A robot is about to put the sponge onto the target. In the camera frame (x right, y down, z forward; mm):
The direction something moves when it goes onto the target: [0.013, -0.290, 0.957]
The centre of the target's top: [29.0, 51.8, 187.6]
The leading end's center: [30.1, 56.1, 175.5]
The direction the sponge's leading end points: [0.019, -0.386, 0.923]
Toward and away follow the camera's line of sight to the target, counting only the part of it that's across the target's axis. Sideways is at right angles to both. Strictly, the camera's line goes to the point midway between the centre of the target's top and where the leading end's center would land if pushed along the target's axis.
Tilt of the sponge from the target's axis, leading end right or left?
Right

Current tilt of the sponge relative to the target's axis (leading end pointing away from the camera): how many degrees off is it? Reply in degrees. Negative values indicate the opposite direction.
-5.5

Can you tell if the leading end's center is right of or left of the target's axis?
Right

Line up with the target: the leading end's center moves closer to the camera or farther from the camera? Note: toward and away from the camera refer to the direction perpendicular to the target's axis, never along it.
Closer
